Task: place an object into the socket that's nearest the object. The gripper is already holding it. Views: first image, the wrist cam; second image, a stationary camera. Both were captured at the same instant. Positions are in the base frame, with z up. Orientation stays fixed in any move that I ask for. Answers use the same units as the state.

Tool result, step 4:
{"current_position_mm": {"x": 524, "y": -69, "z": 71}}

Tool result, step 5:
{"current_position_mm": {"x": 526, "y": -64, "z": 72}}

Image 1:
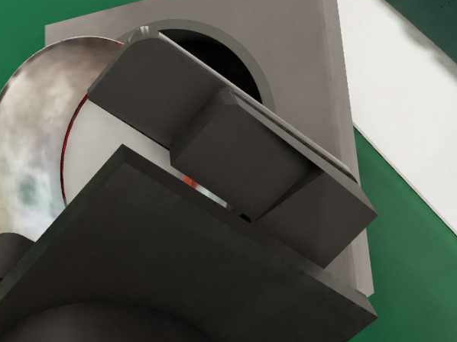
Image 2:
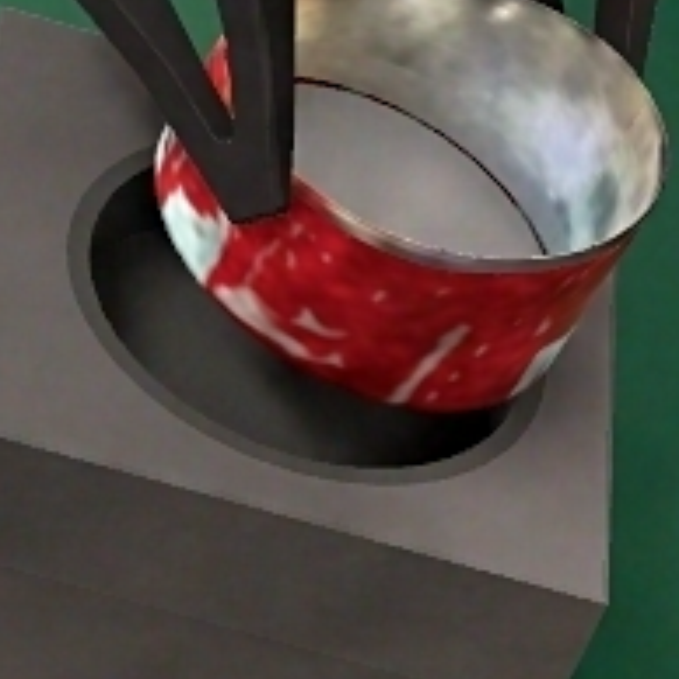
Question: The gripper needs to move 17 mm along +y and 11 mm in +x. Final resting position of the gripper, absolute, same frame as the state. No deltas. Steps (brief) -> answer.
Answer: Now at {"x": 526, "y": -64, "z": 72}
Move by {"x": 11, "y": 17, "z": 0}
x: 526 + 11 = 537
y: -64 + 17 = -47
z: 72 + 0 = 72
Final answer: {"x": 537, "y": -47, "z": 72}
